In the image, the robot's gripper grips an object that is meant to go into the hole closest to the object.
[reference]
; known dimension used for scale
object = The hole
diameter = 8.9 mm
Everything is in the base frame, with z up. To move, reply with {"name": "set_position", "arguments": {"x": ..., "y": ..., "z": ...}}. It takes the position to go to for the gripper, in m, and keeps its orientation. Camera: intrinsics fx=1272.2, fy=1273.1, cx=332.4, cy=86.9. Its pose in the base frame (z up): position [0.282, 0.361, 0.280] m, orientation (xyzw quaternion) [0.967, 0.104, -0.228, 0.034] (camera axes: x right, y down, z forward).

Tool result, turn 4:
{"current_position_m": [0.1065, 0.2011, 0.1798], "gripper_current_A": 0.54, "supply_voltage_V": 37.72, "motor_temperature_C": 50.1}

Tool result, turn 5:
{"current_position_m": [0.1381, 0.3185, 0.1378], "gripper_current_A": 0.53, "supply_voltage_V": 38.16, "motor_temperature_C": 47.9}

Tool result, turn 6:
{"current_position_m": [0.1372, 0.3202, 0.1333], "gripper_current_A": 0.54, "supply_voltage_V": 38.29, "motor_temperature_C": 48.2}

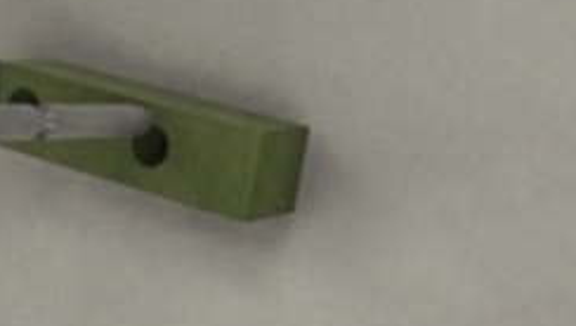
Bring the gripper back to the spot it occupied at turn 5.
{"name": "set_position", "arguments": {"x": 0.1381, "y": 0.3185, "z": 0.1378}}

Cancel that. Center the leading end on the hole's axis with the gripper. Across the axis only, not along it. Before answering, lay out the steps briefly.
Now at [0.1372, 0.3202, 0.1333]
Move by [0.0011, -0.0049, 0.0000]
x: 0.1372 + 0.0011 = 0.1383
y: 0.3202 - 0.0049 = 0.3153
z: 0.1333 + 0.0000 = 0.1333
=> {"name": "set_position", "arguments": {"x": 0.1383, "y": 0.3153, "z": 0.1333}}
